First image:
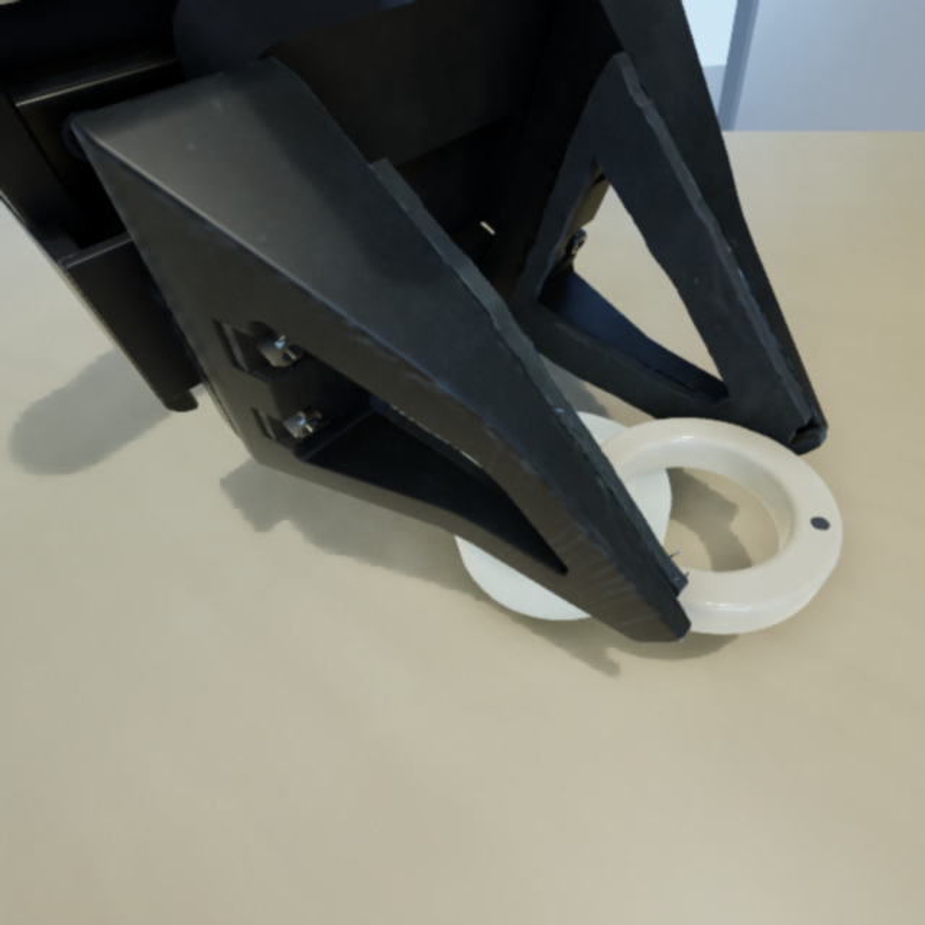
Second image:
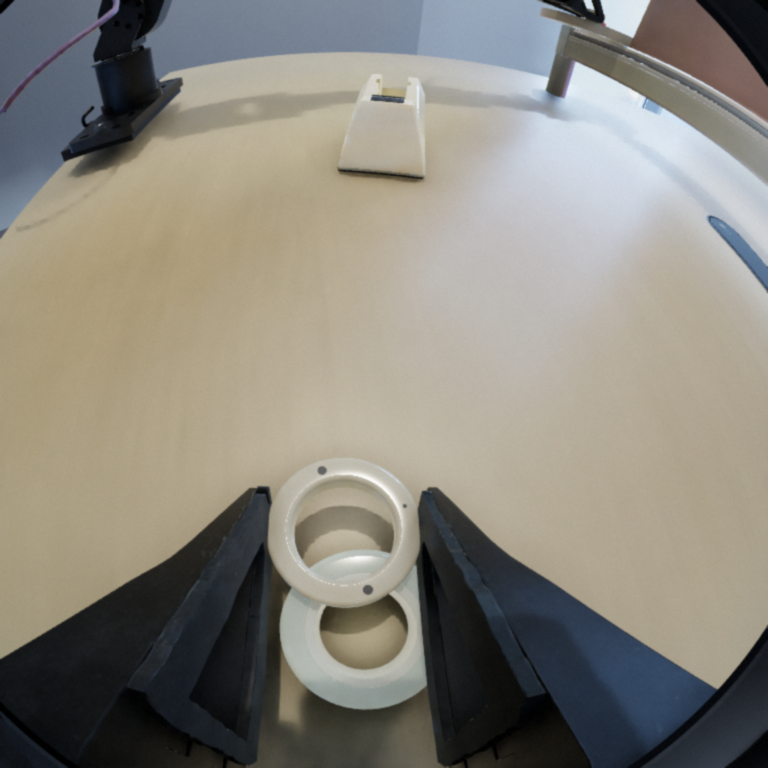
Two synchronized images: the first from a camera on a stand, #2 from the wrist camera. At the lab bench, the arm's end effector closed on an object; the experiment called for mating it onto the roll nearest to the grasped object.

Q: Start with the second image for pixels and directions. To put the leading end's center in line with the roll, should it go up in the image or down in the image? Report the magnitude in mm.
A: down, 25.2 mm
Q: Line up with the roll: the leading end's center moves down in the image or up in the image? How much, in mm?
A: down, 25.2 mm
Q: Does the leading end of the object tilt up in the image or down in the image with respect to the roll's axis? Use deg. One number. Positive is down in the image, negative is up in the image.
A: +0.5
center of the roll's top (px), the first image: [553, 479]
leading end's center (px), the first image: [690, 526]
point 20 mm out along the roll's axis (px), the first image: [549, 403]
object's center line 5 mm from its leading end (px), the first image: [695, 509]
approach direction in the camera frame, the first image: [0.17, 0.68, 0.72]
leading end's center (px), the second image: [344, 535]
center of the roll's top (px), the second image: [365, 630]
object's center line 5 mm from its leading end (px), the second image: [343, 531]
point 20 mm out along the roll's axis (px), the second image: [368, 634]
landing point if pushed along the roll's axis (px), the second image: [344, 535]
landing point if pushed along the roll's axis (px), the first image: [689, 529]
